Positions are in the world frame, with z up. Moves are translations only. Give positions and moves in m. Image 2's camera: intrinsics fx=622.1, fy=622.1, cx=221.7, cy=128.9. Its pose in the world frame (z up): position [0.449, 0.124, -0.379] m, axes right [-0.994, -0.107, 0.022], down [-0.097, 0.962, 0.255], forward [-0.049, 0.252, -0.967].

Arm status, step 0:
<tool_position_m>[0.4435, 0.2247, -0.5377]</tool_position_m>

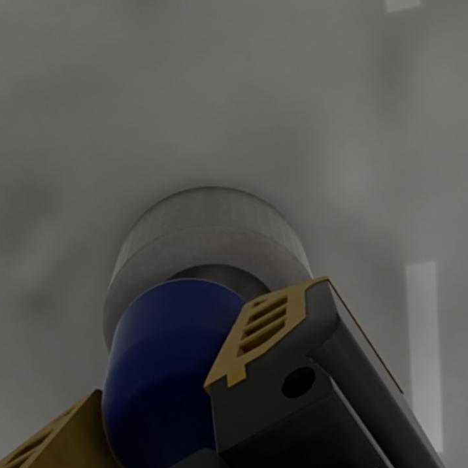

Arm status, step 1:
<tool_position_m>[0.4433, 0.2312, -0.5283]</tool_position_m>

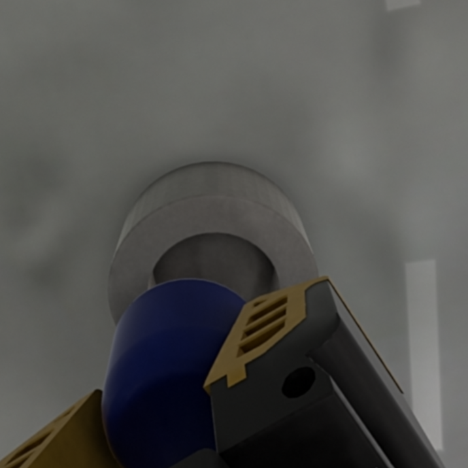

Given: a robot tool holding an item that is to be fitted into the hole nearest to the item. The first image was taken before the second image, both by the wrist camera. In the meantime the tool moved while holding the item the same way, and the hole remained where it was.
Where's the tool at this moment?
[0.4433, 0.2312, -0.5283]
